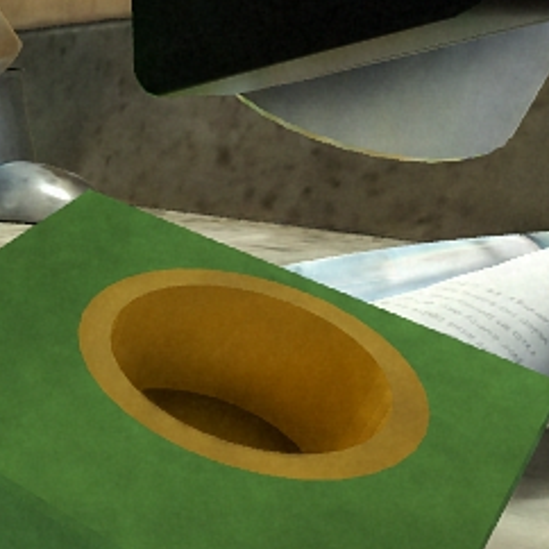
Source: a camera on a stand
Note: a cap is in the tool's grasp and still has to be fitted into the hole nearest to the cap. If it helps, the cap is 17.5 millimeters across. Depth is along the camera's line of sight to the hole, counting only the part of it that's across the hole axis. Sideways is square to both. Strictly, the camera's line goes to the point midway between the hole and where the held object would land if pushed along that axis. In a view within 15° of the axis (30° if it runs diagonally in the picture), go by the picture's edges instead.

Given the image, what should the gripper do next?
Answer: Tilt the cap's tail end 4.2° to the left, pivoting on its leading end. Shift the cap 3 mm away from the viewer. Then guide it straight in.
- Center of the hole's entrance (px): (246, 360)
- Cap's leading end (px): (352, 90)
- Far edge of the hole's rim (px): (275, 297)
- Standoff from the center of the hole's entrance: 23 mm
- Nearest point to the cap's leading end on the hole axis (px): (378, 77)
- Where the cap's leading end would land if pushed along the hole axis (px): (222, 377)
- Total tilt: 4.5°
